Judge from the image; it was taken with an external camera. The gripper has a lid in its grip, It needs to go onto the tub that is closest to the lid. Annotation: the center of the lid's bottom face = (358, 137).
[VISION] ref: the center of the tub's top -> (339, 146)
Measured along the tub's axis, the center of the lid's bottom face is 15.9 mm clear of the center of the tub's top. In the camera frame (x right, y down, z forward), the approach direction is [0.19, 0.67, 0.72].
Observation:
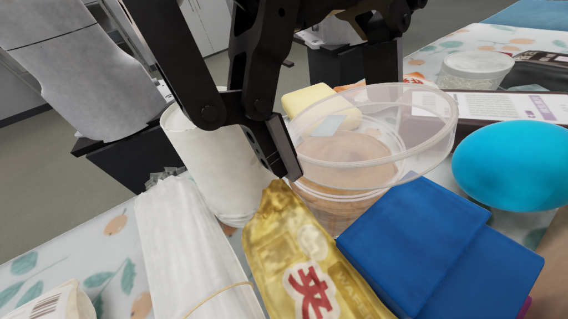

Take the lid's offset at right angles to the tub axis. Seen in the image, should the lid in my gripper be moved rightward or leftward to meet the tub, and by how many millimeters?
Leftward, 11 mm
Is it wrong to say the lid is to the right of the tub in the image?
No
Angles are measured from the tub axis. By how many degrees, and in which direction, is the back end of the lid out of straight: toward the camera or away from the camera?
7.8°, away from the camera
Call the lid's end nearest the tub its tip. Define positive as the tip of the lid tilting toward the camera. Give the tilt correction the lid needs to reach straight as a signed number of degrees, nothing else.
-7.8
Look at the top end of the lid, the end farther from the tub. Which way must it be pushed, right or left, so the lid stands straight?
Right
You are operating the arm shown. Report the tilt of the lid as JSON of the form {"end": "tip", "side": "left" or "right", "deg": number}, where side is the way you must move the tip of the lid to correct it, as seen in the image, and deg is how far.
{"end": "tip", "side": "left", "deg": 11.3}
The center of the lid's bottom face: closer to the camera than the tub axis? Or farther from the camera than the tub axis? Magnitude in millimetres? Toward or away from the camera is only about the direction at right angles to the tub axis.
8 mm closer
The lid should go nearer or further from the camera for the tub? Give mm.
Further, 8 mm.
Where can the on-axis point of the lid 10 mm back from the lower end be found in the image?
(356, 122)
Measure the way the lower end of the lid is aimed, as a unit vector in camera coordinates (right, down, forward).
[0.33, 0.77, 0.55]
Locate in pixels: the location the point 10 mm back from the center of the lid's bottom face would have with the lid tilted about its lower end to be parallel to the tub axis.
(360, 123)
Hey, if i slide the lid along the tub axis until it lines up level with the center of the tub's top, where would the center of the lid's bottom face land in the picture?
(356, 155)
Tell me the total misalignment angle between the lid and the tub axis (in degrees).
13.7
